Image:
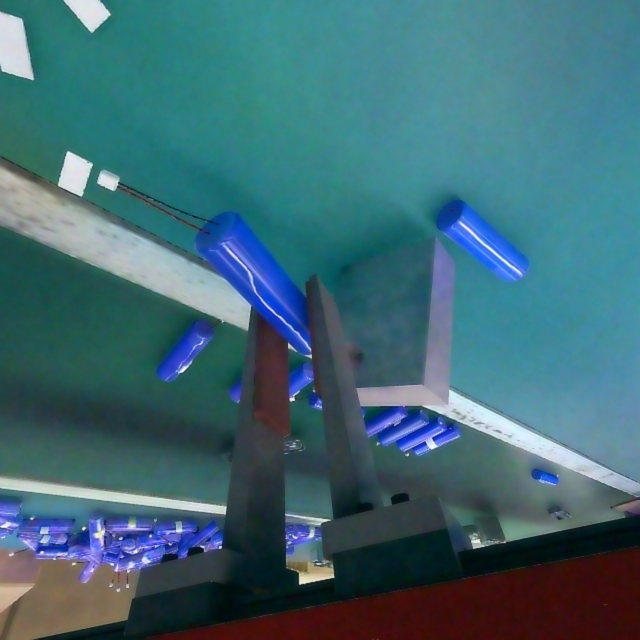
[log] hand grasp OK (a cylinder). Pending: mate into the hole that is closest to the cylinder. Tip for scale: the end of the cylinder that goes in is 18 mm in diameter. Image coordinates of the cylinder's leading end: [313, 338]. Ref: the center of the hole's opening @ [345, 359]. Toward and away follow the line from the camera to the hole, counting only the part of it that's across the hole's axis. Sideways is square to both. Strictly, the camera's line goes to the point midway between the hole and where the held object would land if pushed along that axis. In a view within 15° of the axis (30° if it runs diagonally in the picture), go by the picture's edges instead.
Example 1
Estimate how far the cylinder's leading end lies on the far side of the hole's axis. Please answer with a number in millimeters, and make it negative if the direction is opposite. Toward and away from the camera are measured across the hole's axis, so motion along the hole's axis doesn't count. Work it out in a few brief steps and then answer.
Leading end at [313, 338], hole at [345, 359]
Gap along the axis ≈ 26.7 mm
Pushed straight in, it lands at [348, 362]
Its miss has a component of 3.6 px towards the camera
Scale that way ≈ 1.44 px/mm
Offset = 3.6 / 1.44 = 2.5 mm
Final answer: -2.5
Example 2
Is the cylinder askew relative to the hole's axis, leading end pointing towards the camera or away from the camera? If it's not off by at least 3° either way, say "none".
Away
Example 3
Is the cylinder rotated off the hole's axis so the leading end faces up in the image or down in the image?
Down
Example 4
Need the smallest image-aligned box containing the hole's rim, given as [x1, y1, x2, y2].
[330, 341, 362, 378]
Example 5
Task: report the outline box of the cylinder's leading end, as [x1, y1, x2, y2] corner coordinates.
[295, 321, 331, 356]
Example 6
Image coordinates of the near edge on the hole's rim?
[358, 367]
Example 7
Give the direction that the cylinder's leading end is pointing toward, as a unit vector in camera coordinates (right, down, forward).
[0.46, 0.56, 0.69]
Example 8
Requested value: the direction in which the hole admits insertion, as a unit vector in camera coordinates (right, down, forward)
[0.63, 0.47, 0.61]
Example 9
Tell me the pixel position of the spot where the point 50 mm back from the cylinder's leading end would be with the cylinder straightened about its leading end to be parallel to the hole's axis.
[224, 277]
